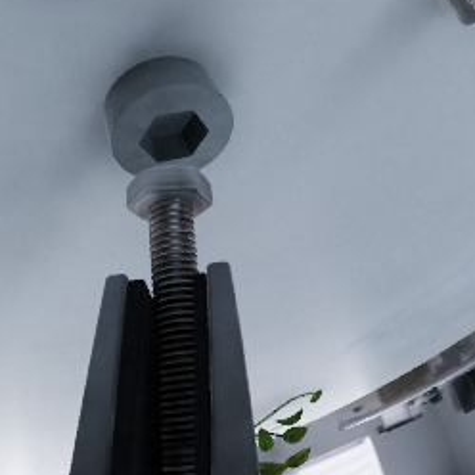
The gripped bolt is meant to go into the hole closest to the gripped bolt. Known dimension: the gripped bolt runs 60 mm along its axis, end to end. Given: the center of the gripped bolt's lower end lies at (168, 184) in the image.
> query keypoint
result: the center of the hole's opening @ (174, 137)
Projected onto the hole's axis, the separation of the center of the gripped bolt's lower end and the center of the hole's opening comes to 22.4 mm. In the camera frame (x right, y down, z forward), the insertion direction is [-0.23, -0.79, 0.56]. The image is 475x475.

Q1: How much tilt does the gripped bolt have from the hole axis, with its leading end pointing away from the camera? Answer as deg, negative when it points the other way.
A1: -9
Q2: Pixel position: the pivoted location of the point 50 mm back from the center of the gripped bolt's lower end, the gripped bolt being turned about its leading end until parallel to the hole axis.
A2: (244, 409)
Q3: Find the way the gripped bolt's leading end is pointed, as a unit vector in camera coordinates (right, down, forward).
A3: [-0.05, -0.92, 0.39]
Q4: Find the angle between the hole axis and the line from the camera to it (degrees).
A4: 45°
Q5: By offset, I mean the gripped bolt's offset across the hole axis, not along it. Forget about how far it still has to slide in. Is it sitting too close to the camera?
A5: Yes
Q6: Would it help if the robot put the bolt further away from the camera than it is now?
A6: Yes
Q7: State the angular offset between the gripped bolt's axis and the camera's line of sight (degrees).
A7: 61°
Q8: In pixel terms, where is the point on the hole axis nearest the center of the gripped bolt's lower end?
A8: (199, 200)
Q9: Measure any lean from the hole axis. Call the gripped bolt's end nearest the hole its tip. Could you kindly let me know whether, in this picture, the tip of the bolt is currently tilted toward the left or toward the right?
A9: The tip is tilted toward the right.
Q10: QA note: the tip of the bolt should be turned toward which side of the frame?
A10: Left
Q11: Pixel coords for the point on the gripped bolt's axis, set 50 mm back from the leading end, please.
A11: (184, 424)
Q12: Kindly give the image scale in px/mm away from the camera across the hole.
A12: 2.6
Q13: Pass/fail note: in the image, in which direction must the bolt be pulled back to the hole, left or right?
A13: Right
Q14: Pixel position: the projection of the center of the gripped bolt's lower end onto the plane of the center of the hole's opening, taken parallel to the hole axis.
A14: (145, 119)
